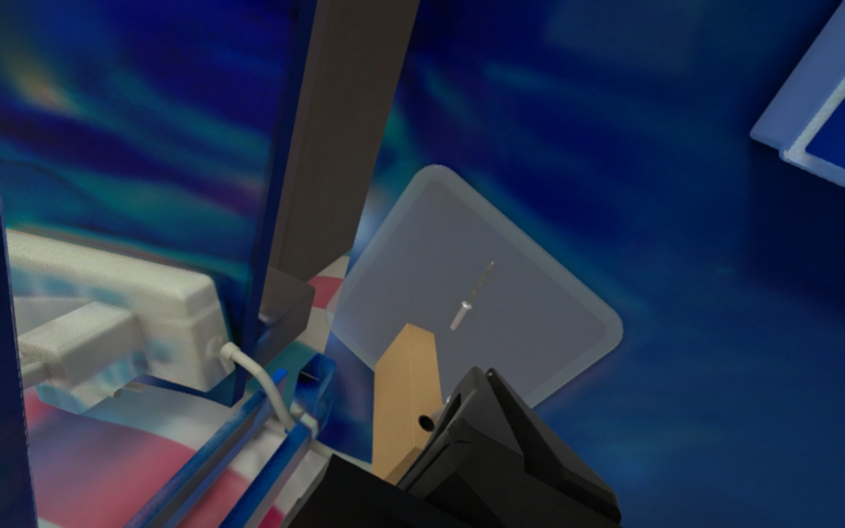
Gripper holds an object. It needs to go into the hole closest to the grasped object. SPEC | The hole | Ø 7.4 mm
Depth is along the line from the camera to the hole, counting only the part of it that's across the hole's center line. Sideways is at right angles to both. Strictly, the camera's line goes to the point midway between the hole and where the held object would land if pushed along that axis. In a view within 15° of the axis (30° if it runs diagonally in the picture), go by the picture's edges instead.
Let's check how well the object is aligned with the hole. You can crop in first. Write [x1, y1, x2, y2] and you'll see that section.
[380, 370, 500, 490]
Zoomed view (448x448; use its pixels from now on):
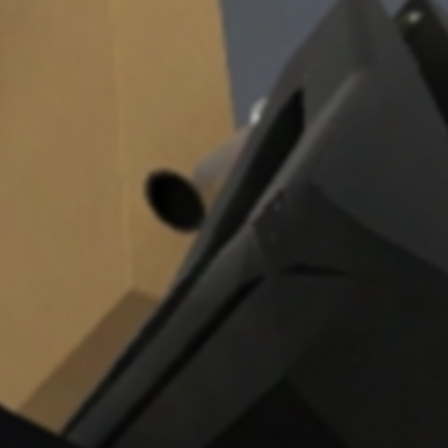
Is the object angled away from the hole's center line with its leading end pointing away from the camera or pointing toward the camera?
away
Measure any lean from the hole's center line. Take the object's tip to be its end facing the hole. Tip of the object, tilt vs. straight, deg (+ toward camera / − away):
-12.2°
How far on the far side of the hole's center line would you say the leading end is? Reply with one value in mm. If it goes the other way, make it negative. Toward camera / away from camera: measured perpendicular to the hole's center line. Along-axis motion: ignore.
3
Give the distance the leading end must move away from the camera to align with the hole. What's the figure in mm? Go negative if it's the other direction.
-3
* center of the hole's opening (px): (175, 200)
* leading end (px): (199, 180)
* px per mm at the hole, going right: 8.4
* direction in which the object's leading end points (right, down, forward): [-0.49, 0.59, 0.65]
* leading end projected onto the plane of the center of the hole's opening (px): (189, 190)
